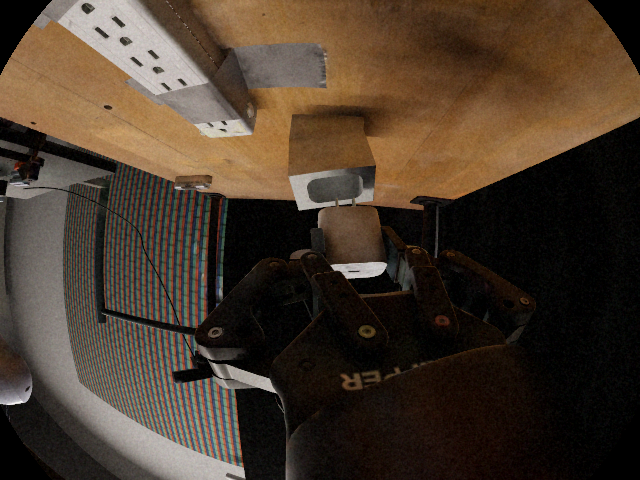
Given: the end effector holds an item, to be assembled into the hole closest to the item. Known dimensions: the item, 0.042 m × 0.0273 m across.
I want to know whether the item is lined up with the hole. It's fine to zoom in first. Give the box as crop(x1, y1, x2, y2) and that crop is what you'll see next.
crop(280, 160, 430, 310)
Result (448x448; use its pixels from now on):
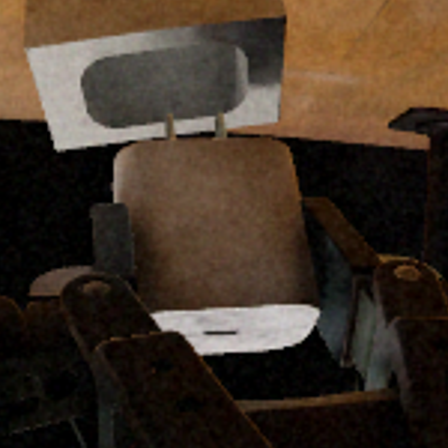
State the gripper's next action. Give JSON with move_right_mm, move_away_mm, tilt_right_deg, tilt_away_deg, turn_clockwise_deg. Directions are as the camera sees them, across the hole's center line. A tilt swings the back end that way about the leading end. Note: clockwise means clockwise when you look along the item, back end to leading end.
{"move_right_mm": -5.7, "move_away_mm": -1.7, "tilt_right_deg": 2, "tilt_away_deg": -3, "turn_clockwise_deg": -8}
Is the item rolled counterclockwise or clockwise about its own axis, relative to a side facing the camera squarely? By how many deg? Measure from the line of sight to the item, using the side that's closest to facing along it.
Clockwise, 11°
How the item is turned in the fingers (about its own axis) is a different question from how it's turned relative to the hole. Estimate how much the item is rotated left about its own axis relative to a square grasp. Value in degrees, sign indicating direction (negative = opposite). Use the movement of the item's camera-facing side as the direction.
0
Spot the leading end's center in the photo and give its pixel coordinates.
(193, 117)
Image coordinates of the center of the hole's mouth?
(165, 87)
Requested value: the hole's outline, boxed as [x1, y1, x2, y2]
[80, 42, 247, 128]
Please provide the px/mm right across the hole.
3.9
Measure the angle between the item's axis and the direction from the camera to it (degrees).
53°
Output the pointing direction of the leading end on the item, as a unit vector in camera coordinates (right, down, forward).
[-0.05, -0.88, 0.47]
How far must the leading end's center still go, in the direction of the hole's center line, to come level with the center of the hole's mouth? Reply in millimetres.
10 mm
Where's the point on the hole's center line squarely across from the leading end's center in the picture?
(170, 116)
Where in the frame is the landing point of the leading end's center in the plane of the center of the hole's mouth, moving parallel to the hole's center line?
(188, 88)
